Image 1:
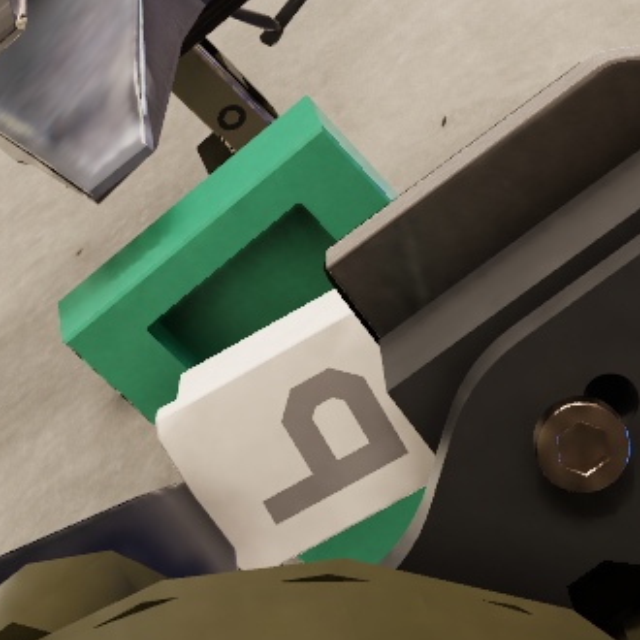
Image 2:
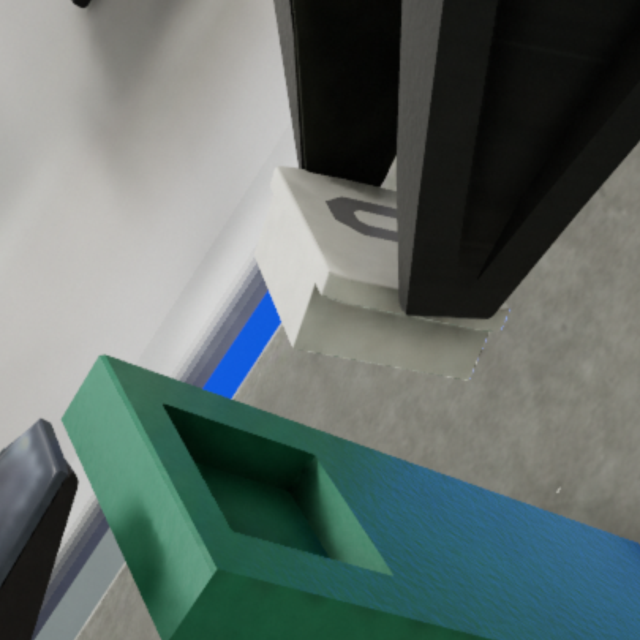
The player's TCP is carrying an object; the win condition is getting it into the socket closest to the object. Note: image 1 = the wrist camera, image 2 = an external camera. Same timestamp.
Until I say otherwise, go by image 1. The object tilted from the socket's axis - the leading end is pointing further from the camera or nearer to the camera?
Further

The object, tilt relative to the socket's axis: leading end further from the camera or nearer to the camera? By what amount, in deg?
Further, 15°

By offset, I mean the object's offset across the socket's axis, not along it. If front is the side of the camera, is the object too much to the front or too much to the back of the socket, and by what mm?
Too much to the front, 4 mm.

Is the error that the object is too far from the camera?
No
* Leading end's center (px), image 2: [358, 317]
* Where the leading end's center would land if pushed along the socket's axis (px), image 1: [275, 303]
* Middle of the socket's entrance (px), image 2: [277, 489]
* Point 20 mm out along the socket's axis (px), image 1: [311, 409]
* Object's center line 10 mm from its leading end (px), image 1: [313, 437]
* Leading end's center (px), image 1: [310, 405]
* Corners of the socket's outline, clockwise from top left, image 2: [161, 402], [314, 454], [394, 576], [232, 531]
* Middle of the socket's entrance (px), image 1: [282, 326]

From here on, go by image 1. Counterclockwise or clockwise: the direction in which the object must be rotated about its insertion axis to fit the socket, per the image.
counterclockwise
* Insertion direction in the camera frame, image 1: [-0.16, -0.35, 0.92]
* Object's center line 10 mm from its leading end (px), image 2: [386, 241]

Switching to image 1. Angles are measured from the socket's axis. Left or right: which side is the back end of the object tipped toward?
Left
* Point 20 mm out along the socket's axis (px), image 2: [364, 360]

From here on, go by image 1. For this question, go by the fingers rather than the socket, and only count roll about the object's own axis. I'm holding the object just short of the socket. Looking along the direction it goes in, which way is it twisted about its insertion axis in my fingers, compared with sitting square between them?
Clockwise
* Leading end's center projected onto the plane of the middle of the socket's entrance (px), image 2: [252, 475]
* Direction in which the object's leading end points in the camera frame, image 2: [-0.33, 0.81, 0.49]
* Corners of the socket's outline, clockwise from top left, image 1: [144, 328], [299, 201], [415, 323], [266, 444]
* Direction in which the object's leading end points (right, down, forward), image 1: [0.01, -0.15, 0.99]
